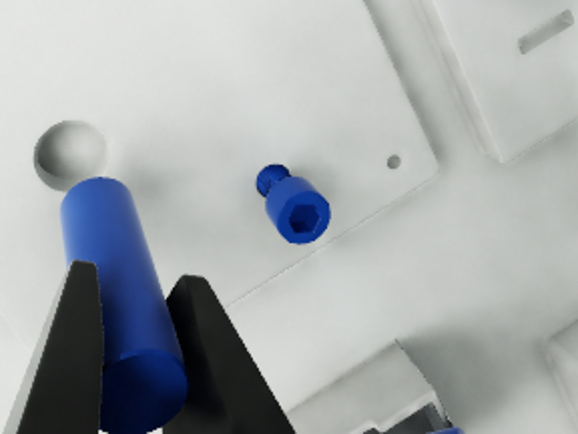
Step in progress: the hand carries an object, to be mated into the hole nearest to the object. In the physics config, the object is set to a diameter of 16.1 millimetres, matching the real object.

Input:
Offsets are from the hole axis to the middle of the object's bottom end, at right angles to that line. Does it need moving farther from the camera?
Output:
No.
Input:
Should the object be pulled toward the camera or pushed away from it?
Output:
pulled
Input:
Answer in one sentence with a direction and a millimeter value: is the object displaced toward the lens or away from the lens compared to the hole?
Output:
It is displaced 8 mm away from the lens.
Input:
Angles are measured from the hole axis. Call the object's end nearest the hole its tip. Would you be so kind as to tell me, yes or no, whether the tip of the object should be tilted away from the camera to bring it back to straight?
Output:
Yes
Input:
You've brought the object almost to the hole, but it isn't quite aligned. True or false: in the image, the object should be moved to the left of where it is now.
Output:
True
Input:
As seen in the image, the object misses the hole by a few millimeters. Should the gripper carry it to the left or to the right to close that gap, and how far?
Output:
To the left, 3 mm
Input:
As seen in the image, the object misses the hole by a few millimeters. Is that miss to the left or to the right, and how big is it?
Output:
To the right, 3 mm
